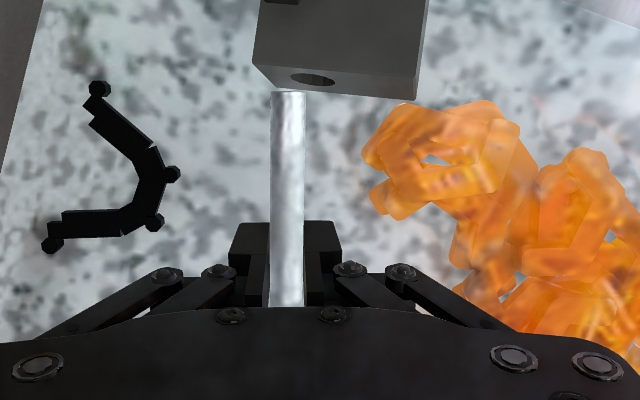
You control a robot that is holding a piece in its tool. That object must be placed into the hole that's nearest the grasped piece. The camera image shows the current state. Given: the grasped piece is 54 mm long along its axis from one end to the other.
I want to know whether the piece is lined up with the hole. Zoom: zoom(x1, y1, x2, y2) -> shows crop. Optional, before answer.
zoom(210, 20, 430, 240)
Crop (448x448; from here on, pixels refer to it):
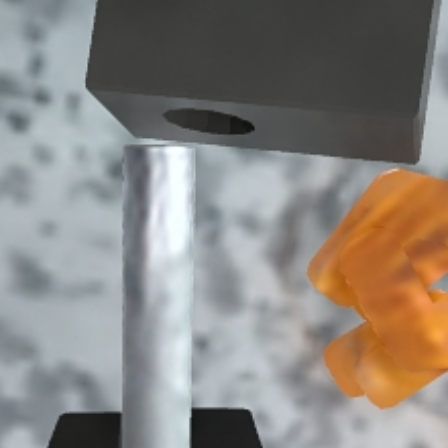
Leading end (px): [159, 146]
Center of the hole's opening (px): [208, 122]
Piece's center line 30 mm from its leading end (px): [156, 408]
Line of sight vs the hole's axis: 76°
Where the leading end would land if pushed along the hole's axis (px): [163, 116]
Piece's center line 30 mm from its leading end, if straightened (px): [120, 416]

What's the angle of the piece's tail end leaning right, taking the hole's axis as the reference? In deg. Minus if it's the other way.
7

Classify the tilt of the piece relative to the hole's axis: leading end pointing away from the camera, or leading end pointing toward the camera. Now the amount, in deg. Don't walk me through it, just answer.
Toward, 15°

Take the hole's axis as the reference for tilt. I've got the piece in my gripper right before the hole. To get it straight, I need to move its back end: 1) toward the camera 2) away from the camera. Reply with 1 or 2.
1
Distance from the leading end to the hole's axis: 5.0 mm
